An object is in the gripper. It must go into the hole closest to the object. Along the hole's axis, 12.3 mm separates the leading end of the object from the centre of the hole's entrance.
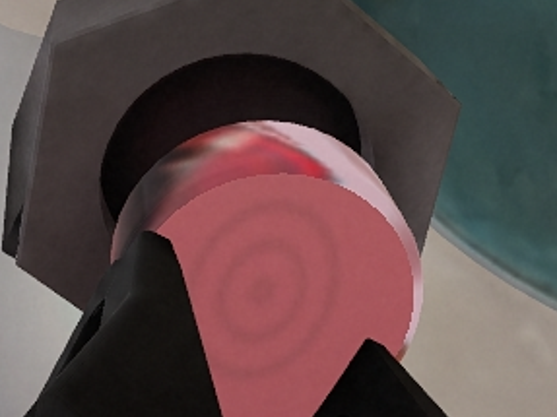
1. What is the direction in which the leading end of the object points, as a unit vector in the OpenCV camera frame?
[-0.10, -0.29, 0.95]
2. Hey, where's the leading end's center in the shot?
(255, 251)
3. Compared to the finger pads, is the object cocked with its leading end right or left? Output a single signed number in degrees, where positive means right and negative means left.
0
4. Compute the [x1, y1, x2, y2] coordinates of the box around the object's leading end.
[112, 118, 394, 375]
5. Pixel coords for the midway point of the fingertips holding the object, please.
(237, 301)
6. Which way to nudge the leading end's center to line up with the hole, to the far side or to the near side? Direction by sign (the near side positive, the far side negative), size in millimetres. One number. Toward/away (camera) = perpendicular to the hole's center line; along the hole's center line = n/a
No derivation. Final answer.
6
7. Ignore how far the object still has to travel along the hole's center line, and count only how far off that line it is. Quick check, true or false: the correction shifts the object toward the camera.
True
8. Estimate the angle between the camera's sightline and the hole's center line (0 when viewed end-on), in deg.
25 degrees
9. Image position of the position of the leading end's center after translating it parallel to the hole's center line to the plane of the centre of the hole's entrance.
(245, 219)
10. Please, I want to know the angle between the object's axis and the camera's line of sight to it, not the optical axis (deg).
28 degrees
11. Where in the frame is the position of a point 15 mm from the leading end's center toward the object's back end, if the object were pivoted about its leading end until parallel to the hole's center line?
(268, 297)
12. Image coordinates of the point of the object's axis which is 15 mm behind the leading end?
(268, 297)
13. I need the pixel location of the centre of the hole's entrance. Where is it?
(238, 186)
